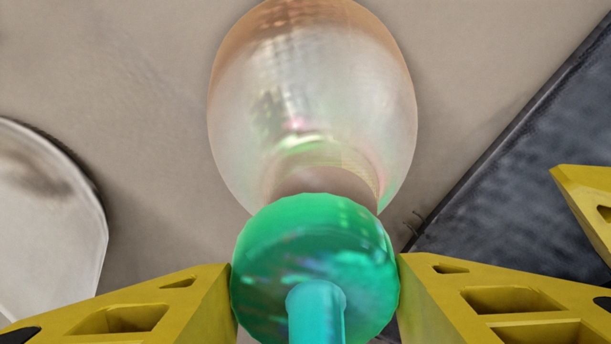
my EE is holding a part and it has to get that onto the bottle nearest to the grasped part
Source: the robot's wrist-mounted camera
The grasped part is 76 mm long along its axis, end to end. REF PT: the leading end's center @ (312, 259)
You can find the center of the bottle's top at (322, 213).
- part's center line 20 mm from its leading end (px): (317, 332)
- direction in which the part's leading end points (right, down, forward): [-0.03, -0.46, 0.89]
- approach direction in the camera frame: [-0.03, -0.47, 0.88]
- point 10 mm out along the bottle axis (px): (326, 240)
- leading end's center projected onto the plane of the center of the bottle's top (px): (310, 225)
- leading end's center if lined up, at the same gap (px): (326, 247)
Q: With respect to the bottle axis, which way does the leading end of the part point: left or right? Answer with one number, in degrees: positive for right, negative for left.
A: 0
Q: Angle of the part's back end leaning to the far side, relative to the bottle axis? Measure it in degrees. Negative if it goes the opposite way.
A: -1
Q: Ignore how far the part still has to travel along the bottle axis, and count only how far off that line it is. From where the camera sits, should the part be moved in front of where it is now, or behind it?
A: in front
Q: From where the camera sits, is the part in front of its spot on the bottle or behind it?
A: behind
